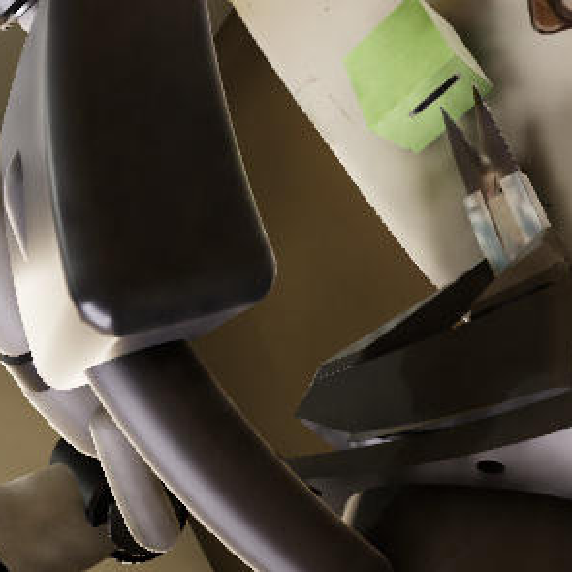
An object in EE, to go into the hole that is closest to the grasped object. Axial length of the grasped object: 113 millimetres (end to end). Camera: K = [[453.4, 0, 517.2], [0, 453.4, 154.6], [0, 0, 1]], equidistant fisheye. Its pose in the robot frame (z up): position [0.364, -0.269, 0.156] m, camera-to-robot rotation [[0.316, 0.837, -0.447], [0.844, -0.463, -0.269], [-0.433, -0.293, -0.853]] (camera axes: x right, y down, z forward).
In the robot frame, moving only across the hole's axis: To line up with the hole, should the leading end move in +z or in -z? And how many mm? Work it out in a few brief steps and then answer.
Move right ≈ -7.6 mm, along [-0.18, 0.94, -0.28]
Move away from the camera ≈ 2.1 mm, along [0.05, -0.28, -0.96]
z: -7.6 × -0.28 + 2.1 × -0.96 = 0.1 mm
Answer: +z, 0.1 mm
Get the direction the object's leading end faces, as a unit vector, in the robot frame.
[-0.99, -0.02, 0.15]
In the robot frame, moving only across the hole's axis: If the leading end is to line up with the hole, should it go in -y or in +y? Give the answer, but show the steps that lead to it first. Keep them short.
Move right ≈ -7.6 mm, along [-0.18, 0.94, -0.28]
Move away from the camera ≈ 2.1 mm, along [0.05, -0.28, -0.96]
y: -7.6 × 0.94 + 2.1 × -0.28 = -7.7 mm
Answer: -y
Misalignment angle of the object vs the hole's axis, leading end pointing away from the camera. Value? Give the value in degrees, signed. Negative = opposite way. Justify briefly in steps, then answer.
If it were straight, the object would be seen about 50° from end-on
It's seen about 61° from end-on
Its back end leans 61 - 50 = 11° away from the camera, so its leading end points towards the camera
Answer: -11
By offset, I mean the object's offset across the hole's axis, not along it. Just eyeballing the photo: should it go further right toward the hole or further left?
It should go further left.
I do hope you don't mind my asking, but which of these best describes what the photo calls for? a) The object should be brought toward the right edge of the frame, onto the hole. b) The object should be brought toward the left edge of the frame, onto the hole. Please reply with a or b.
b
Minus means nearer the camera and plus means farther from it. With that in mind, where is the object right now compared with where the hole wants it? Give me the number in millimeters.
-2.1 mm
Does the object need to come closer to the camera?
No.
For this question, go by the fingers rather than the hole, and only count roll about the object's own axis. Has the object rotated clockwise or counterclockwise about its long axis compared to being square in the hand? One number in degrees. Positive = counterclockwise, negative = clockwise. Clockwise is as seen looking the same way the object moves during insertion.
1
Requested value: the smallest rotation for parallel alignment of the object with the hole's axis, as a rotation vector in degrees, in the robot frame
[2, -8, 10]
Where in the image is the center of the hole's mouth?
(435, 95)
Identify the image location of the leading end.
(456, 94)
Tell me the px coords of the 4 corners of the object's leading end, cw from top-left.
(439, 104), (473, 82), (474, 83), (440, 105)
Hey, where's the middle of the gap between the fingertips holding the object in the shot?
(525, 256)
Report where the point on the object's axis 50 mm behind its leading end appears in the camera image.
(504, 208)
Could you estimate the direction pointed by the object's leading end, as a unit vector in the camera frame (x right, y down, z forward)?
[-0.39, -0.86, 0.32]
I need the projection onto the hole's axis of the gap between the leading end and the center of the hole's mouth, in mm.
7.1 mm
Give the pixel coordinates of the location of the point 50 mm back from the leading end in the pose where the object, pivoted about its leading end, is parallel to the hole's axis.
(515, 191)
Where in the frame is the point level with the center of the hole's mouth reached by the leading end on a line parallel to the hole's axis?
(449, 83)
